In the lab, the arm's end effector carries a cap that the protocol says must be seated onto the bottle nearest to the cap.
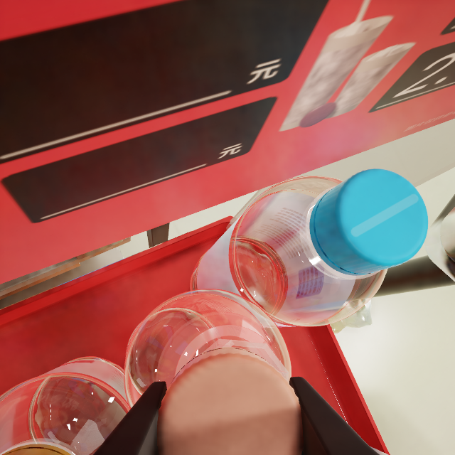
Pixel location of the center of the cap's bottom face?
[227, 412]
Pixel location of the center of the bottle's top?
[244, 387]
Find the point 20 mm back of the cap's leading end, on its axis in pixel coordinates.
[231, 431]
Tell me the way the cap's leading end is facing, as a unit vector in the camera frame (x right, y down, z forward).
[-0.03, 0.20, 0.98]
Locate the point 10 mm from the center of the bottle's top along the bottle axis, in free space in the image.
[255, 392]
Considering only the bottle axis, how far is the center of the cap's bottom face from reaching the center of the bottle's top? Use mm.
Can't tell exactly from nearly end-on: probably 0 to 12 mm. A side view would help.
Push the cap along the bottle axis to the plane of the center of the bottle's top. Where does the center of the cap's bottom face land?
[222, 408]
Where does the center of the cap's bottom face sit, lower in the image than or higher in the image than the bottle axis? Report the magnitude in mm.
lower, 5 mm
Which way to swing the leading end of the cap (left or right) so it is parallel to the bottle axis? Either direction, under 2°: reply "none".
left
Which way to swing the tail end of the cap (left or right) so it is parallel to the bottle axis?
right
